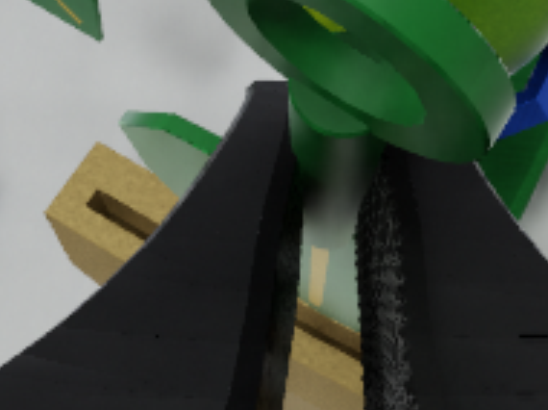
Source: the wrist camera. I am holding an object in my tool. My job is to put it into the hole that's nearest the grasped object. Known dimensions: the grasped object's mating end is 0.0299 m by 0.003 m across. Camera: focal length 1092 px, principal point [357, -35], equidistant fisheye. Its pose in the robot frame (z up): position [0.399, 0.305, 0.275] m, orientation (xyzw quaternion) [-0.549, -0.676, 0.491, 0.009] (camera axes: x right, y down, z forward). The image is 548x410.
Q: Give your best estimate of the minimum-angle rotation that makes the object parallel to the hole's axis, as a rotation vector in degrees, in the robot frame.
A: [5, -9, 7]
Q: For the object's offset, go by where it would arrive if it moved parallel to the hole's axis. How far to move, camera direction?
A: 2.5 mm toward the camera.
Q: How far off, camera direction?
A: 2.5 mm too far from the camera.
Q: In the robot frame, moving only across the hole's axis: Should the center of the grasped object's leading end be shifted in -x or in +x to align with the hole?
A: +x
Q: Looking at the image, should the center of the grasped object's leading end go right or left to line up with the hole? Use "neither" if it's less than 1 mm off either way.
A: neither
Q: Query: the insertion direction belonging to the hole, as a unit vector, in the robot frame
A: [0.00, -0.61, -0.79]
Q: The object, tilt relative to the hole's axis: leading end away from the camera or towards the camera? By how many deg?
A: away, 12.2 degrees
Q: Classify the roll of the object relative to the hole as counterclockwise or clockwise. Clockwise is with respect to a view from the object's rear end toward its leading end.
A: clockwise
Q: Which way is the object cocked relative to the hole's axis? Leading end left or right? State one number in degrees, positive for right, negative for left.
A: -0.5
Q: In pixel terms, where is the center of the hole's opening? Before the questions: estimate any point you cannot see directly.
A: [316, 325]
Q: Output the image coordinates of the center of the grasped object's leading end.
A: [318, 304]
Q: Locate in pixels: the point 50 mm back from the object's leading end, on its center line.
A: [321, 276]
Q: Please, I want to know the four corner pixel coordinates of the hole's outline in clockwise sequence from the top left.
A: [262, 282], [383, 347], [371, 368], [250, 302]
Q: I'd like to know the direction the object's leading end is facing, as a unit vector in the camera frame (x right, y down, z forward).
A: [-0.05, 0.40, 0.91]
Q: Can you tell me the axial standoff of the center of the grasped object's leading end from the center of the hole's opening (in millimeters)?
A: 8.3 mm
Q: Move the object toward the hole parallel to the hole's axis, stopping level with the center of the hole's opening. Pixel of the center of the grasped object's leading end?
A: [317, 315]
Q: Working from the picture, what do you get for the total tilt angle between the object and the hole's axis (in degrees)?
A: 12.2 degrees
